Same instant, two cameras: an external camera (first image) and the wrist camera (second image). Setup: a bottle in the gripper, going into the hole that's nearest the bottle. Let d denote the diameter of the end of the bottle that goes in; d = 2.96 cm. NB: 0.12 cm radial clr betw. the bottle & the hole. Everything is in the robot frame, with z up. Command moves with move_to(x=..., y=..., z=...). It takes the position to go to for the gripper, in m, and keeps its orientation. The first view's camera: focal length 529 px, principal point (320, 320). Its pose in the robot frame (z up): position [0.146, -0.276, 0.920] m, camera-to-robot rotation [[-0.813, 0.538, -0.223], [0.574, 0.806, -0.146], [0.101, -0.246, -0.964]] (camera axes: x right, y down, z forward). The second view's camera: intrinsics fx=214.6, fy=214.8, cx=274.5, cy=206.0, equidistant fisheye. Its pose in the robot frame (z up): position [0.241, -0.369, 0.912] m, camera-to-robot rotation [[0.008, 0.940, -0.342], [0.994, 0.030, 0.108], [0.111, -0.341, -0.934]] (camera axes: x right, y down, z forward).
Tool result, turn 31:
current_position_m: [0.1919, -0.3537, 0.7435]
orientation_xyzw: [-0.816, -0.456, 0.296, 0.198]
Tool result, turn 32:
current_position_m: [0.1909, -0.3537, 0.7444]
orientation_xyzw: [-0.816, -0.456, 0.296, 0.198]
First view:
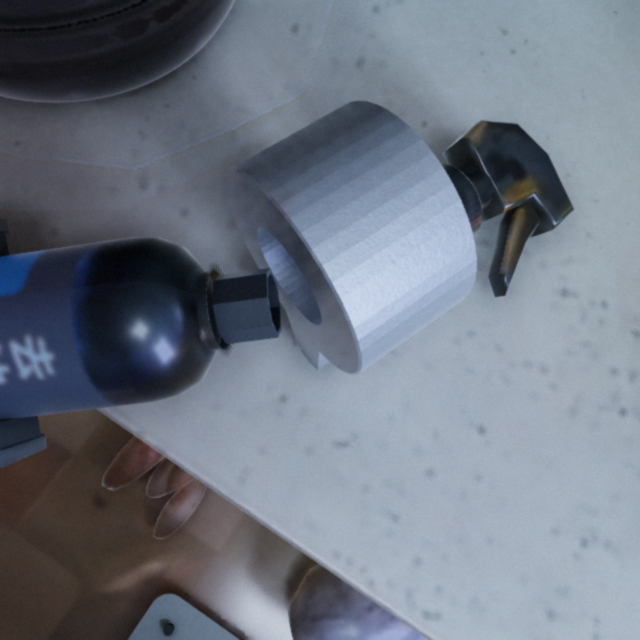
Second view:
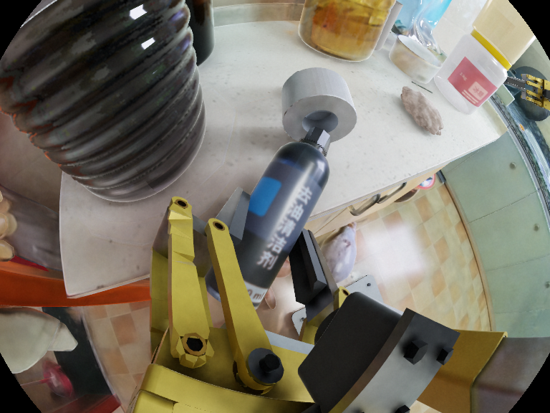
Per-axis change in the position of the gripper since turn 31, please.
[-0.0010, 0.0000, 0.0009]
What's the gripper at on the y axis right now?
-0.3537
